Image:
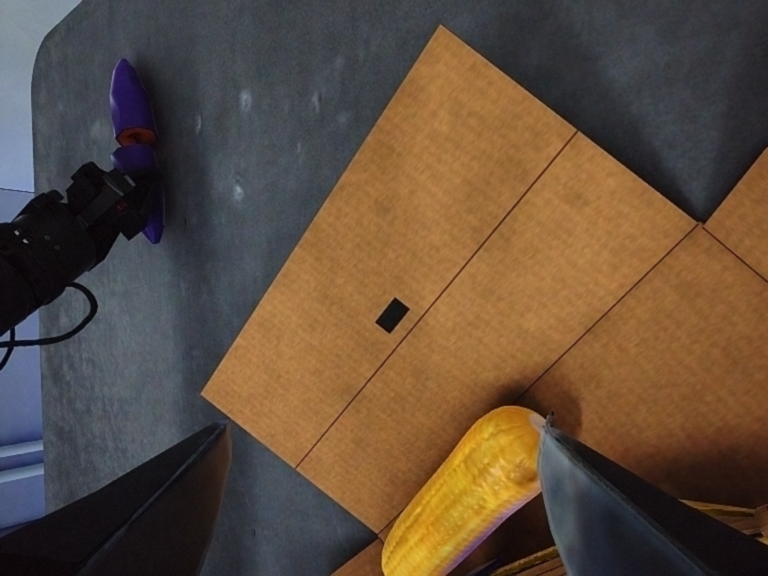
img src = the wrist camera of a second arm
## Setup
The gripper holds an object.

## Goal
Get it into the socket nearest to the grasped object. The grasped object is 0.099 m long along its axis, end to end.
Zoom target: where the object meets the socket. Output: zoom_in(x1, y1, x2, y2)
zoom_in(80, 90, 180, 190)
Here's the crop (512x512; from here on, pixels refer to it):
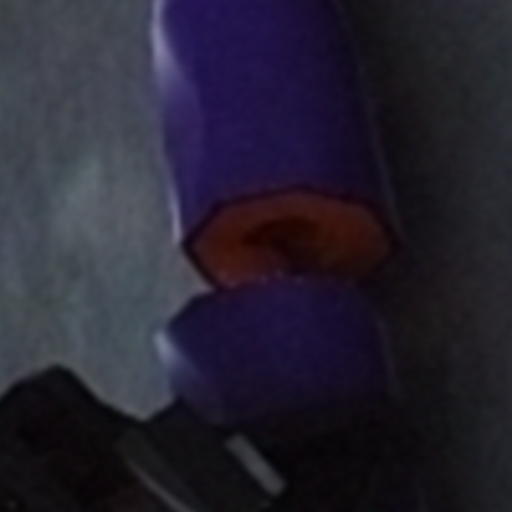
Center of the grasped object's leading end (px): [249, 248]
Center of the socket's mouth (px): [292, 246]
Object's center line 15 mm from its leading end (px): [270, 327]
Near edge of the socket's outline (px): [287, 218]
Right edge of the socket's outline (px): [344, 241]
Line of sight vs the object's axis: 61°
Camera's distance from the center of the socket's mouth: 58.7 cm
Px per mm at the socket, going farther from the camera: 3.4
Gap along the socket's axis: 0.6 mm
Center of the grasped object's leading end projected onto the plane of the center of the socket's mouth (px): [249, 245]
